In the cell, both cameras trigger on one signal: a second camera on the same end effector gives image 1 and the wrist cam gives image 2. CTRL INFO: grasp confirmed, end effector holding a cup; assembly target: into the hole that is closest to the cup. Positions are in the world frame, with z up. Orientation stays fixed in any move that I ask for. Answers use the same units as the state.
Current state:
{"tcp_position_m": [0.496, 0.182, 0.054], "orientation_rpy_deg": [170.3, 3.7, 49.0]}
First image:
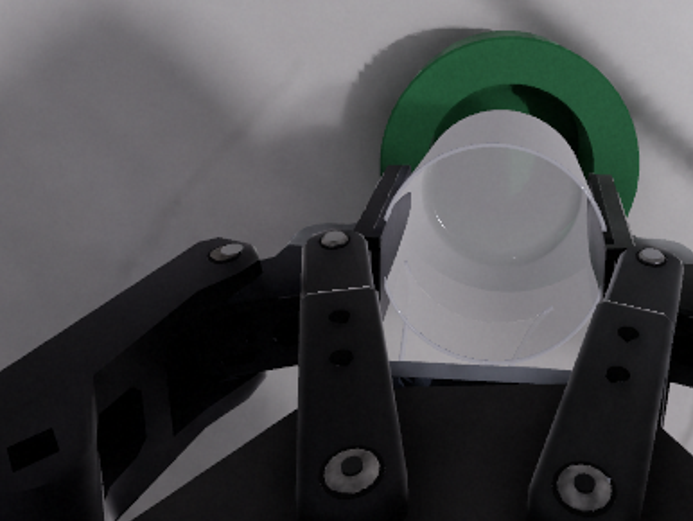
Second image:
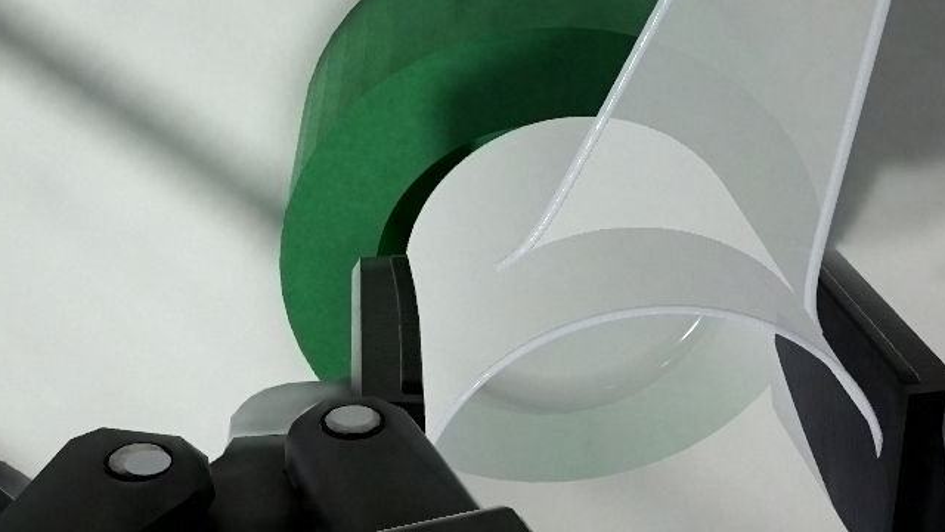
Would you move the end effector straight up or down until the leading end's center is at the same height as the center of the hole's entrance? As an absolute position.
[0.496, 0.182, 0.051]
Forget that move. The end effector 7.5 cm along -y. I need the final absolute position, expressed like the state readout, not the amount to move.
[0.496, 0.107, 0.054]
